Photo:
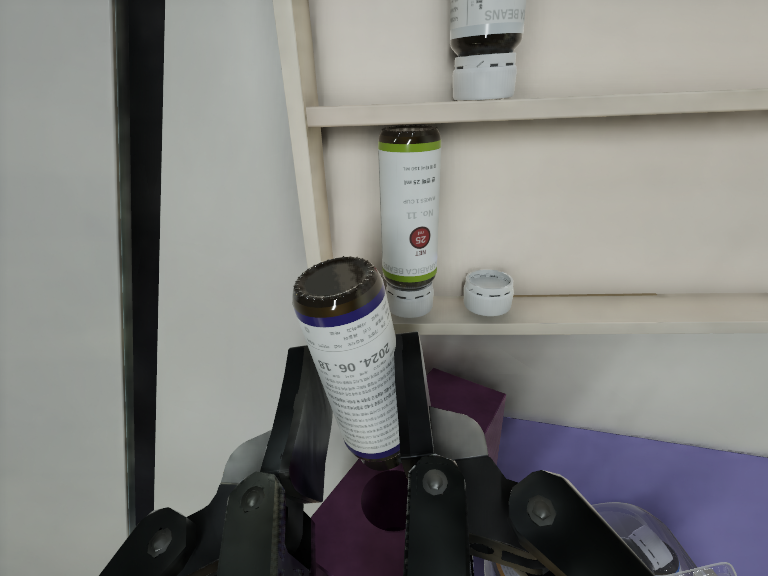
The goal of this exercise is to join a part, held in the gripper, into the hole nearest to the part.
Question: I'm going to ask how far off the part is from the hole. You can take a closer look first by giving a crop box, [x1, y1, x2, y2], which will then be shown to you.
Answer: [210, 140, 590, 520]
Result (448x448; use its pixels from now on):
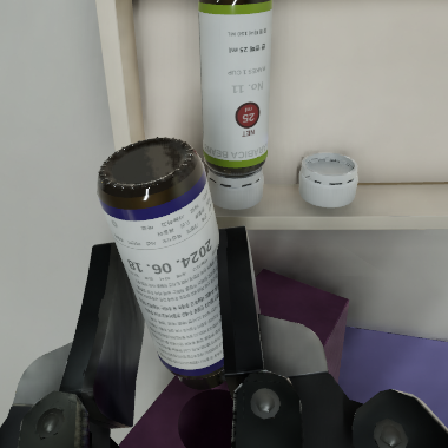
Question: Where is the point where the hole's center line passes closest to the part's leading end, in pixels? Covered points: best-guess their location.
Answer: [213, 357]
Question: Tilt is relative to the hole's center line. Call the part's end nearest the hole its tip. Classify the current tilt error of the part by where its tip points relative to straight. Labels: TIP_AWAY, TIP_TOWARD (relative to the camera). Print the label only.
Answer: TIP_AWAY
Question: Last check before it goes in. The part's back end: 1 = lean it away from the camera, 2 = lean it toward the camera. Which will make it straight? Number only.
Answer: 1
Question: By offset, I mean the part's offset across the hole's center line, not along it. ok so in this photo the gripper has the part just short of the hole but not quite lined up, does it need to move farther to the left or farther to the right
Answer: farther to the right
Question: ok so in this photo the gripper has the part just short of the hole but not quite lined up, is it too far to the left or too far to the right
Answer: too far to the left
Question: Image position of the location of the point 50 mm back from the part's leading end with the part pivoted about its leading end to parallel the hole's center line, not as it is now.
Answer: [197, 218]
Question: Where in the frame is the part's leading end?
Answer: [205, 361]
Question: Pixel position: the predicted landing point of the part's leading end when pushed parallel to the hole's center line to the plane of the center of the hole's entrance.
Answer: [209, 426]
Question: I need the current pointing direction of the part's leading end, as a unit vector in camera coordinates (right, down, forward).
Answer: [0.19, 0.83, 0.53]
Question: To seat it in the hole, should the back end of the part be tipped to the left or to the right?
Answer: right
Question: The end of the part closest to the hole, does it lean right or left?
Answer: It leans right.
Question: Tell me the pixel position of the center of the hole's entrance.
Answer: [216, 422]
